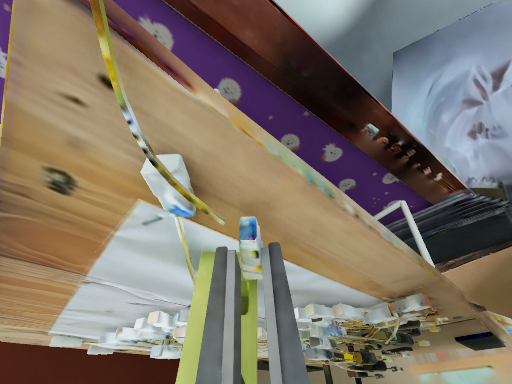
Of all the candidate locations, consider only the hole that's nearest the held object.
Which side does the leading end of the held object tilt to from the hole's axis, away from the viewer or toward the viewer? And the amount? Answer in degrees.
0°

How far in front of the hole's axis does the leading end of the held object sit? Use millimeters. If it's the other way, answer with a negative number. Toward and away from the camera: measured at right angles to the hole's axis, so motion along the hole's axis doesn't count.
-4.4

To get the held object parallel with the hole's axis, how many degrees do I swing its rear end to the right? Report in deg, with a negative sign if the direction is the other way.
3

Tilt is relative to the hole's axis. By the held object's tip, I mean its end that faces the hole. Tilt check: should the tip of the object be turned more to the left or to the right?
left

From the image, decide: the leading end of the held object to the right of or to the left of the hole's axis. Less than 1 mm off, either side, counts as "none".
Right

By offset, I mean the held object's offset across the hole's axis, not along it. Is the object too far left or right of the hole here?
right
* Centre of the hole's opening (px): [235, 296]
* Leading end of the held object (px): [254, 267]
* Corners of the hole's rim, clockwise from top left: [223, 280], [249, 280], [248, 314], [219, 314]
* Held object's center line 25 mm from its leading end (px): [249, 236]
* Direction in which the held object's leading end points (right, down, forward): [0.07, 0.68, 0.73]
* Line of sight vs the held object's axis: 25°
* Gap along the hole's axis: 19.5 mm
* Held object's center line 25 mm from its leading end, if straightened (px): [253, 235]
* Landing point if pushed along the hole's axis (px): [254, 284]
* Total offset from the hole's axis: 11.2 mm
